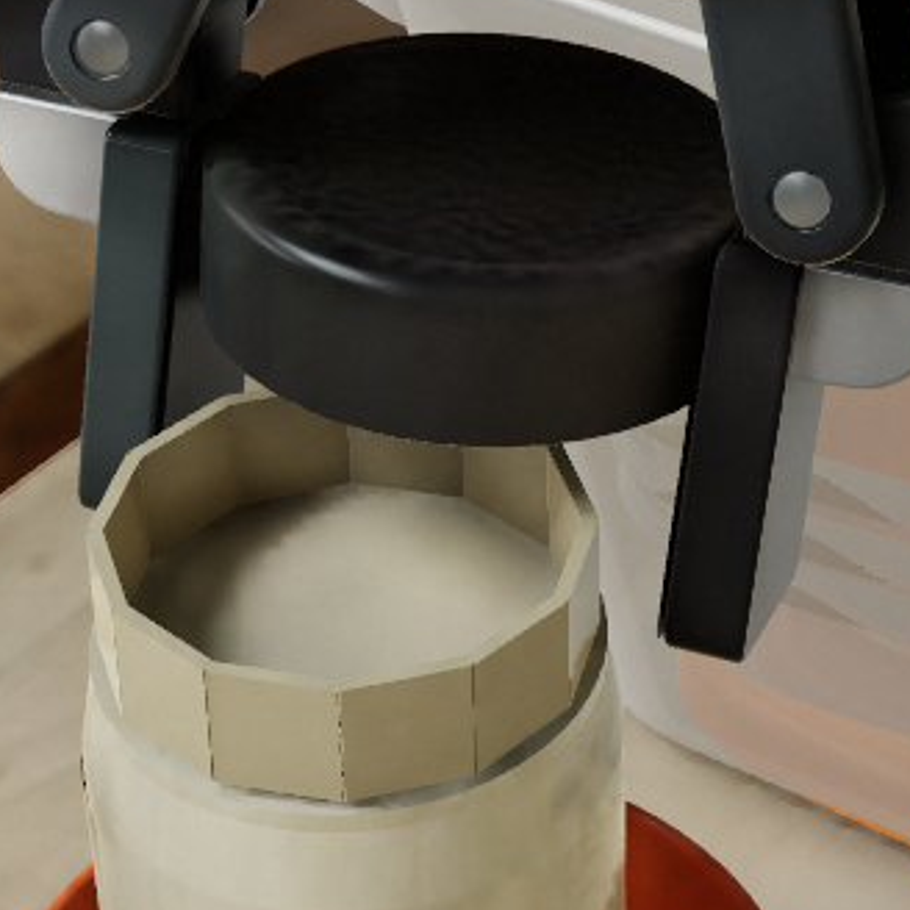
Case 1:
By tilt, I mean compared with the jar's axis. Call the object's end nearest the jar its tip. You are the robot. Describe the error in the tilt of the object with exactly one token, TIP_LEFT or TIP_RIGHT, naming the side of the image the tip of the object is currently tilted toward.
TIP_LEFT
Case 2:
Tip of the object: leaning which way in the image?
Left
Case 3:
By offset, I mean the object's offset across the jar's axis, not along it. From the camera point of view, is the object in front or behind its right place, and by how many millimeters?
Behind, 23.7 mm
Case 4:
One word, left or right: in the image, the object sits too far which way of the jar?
right
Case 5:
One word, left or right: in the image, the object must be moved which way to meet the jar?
left
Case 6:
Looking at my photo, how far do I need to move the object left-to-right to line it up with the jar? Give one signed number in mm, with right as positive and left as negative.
-12.3 mm
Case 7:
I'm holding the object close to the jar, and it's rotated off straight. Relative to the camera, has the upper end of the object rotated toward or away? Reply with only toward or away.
away
